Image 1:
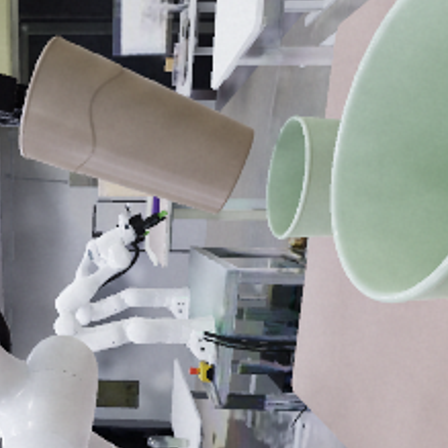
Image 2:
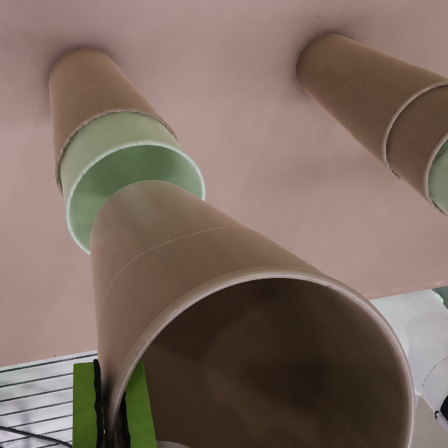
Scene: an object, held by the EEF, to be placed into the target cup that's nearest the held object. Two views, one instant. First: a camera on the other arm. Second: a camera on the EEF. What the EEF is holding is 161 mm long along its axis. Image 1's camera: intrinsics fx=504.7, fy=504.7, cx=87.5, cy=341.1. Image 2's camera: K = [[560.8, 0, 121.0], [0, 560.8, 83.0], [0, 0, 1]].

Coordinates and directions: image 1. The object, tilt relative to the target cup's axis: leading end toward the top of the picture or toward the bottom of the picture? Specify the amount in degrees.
19 degrees down

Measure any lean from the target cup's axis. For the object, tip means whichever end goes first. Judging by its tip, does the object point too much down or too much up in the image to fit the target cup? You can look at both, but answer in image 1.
down
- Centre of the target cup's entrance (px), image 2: (137, 205)
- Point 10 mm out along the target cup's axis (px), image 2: (141, 215)
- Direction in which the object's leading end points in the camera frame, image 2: [-0.16, -0.05, 0.99]
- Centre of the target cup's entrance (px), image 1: (284, 179)
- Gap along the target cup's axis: 37.1 mm
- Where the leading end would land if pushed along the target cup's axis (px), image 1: (284, 173)

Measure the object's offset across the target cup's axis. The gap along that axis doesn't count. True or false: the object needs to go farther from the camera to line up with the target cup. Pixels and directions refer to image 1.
False
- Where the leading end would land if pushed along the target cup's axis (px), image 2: (133, 200)
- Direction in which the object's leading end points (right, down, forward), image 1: [0.93, 0.36, -0.01]
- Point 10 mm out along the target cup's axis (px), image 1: (271, 179)
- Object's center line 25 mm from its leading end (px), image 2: (159, 254)

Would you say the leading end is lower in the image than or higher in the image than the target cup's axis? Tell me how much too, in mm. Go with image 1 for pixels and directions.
4.1 mm higher

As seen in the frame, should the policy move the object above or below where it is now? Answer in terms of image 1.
Below
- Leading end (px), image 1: (235, 173)
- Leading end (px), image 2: (149, 238)
